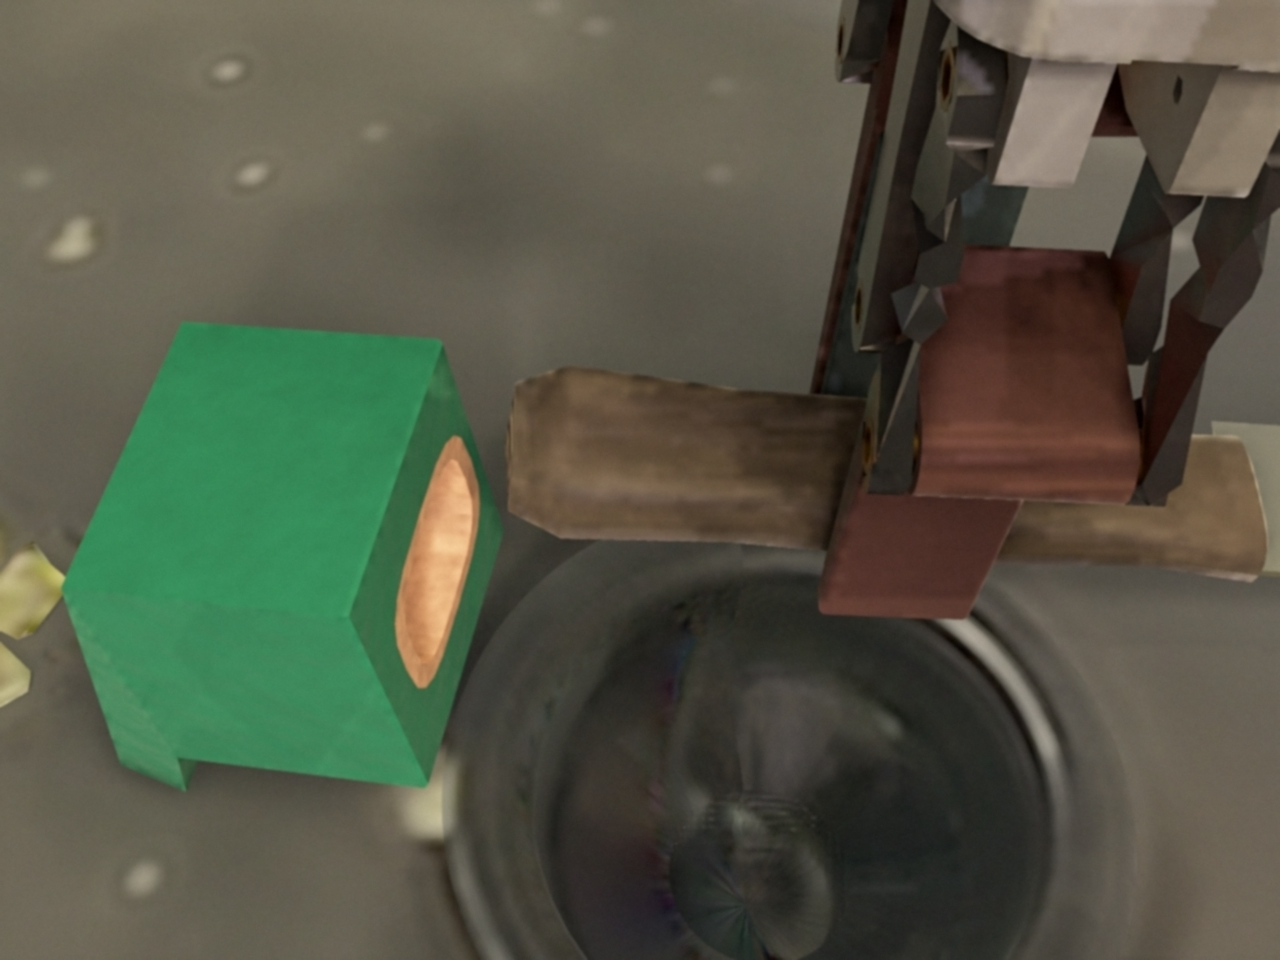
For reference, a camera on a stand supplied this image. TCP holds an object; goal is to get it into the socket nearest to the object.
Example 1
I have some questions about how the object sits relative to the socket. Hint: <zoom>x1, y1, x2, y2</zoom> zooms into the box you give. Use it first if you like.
<zoom>340, 120, 1000, 780</zoom>
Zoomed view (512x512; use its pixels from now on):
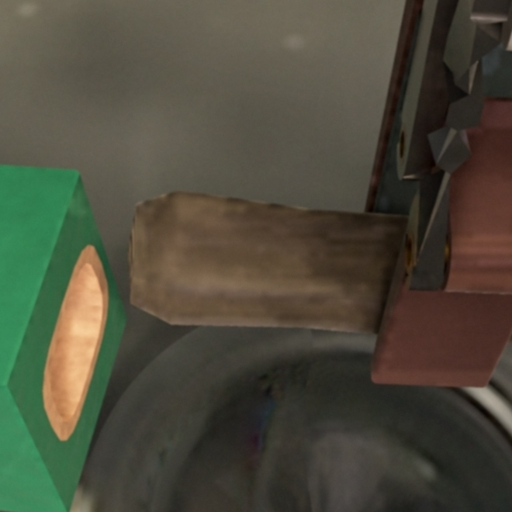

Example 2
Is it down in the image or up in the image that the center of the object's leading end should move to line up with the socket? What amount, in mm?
16.9 mm down

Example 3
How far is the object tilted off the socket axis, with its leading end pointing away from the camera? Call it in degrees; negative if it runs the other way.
-18

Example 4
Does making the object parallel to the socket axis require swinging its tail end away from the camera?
no

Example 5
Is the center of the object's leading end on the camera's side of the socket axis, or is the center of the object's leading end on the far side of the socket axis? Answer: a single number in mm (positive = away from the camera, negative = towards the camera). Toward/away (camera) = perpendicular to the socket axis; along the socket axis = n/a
0.1

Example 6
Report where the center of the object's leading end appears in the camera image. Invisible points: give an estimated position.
(127, 252)

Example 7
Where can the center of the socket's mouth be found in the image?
(77, 341)

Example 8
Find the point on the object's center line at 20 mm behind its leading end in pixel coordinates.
(237, 261)

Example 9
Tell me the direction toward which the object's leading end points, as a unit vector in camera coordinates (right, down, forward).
[-0.99, -0.08, -0.09]

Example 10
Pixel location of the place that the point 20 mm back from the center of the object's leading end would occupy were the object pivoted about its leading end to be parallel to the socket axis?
(235, 260)

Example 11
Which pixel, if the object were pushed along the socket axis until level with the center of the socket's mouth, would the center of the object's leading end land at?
(86, 248)
